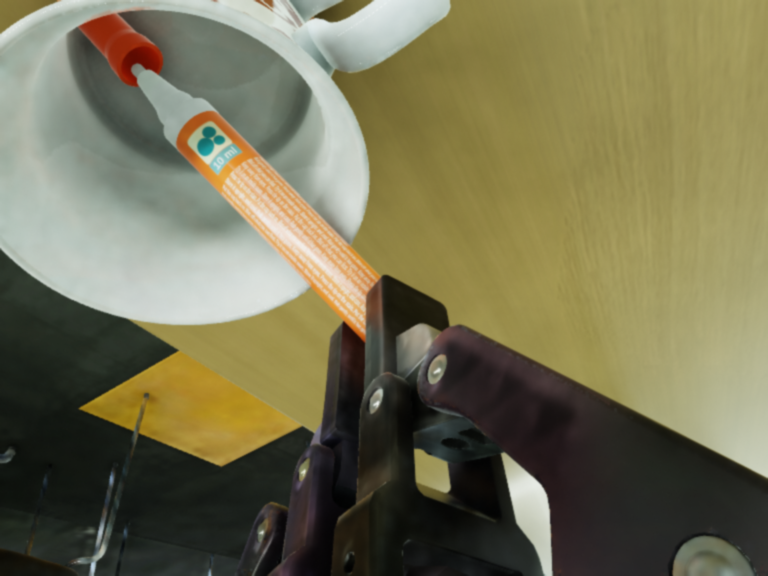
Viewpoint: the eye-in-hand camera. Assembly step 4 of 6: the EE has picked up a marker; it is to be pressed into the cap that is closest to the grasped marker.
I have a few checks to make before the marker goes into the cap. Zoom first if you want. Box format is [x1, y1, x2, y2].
[40, 10, 190, 160]
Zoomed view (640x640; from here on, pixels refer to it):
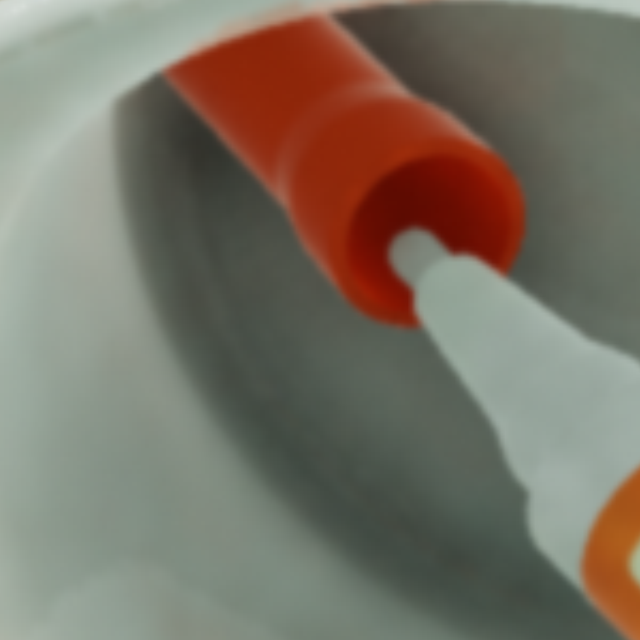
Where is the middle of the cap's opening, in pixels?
(430, 236)
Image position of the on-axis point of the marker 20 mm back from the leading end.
(586, 428)
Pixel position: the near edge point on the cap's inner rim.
(377, 181)
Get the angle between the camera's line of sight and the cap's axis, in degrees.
46 degrees
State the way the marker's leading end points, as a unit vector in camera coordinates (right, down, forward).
[-0.70, -0.70, 0.12]
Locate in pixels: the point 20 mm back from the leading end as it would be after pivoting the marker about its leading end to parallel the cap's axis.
(576, 419)
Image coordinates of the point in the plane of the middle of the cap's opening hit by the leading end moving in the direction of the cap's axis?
(392, 231)
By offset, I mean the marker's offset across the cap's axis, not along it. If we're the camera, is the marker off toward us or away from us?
toward us
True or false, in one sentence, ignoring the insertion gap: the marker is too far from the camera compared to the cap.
False, it is not too far from the camera.
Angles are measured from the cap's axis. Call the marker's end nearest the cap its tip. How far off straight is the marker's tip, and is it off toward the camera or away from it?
4°, toward the camera
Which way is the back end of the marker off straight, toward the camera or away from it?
Away from the camera, by 4°.
